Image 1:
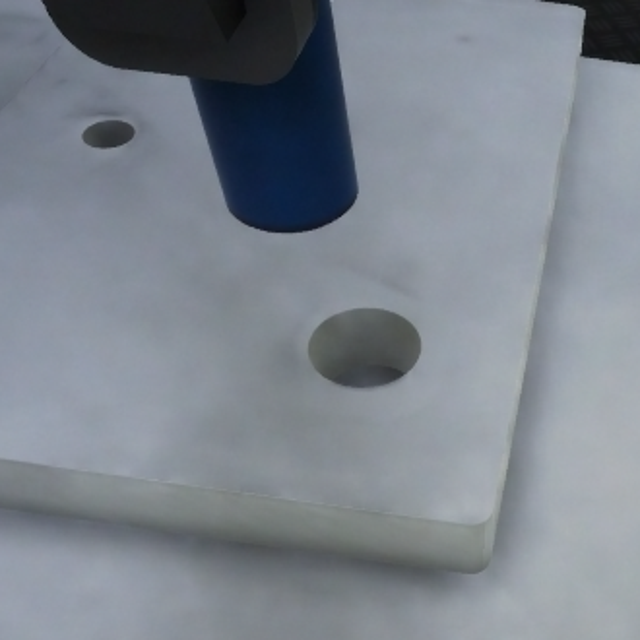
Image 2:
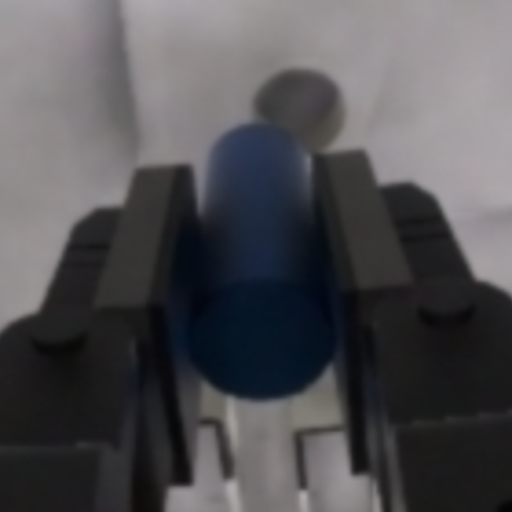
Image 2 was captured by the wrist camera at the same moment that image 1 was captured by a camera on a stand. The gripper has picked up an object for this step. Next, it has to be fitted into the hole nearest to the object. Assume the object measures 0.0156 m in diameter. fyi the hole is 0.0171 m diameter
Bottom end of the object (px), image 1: x=293, y=194
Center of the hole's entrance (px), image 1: x=364, y=345
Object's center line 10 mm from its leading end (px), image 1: x=276, y=118
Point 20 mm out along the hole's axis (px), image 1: x=352, y=242
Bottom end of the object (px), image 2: x=257, y=170
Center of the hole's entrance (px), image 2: x=298, y=113
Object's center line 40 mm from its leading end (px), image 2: x=260, y=302
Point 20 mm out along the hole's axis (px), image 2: x=306, y=156
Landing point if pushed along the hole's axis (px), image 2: x=253, y=97
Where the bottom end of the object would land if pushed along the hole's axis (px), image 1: x=326, y=379
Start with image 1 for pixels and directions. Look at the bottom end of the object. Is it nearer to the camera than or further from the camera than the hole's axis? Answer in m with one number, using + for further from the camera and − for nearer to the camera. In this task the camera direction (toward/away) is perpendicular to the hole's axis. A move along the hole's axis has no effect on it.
-0.0061
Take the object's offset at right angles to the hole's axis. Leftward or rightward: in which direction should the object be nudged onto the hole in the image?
Rightward
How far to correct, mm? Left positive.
-6.5 mm
